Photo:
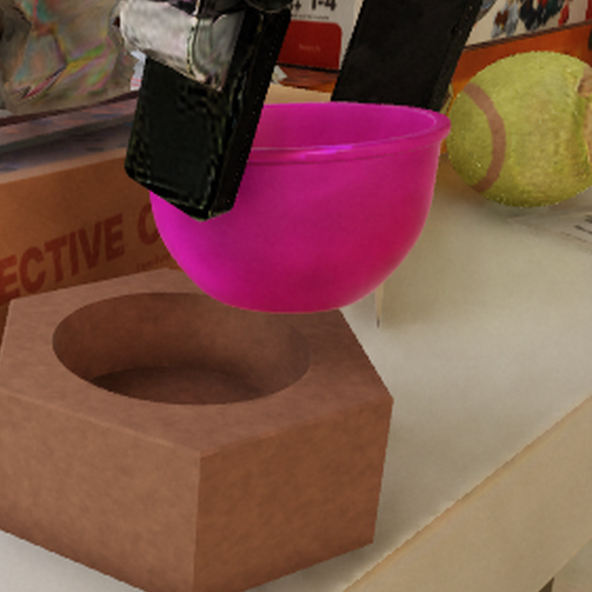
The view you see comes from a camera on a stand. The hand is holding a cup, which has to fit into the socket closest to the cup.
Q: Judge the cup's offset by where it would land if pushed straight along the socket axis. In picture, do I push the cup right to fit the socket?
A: No
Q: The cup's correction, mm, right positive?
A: -21.2 mm
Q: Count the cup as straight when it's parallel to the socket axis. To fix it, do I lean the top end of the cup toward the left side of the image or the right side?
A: Right side
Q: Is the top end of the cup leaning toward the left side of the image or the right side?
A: Left side
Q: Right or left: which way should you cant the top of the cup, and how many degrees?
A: Right, 4 degrees
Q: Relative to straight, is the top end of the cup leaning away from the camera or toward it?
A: It leans 4 degrees away from the camera.
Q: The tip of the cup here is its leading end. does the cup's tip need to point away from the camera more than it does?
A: yes
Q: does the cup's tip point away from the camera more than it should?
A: no
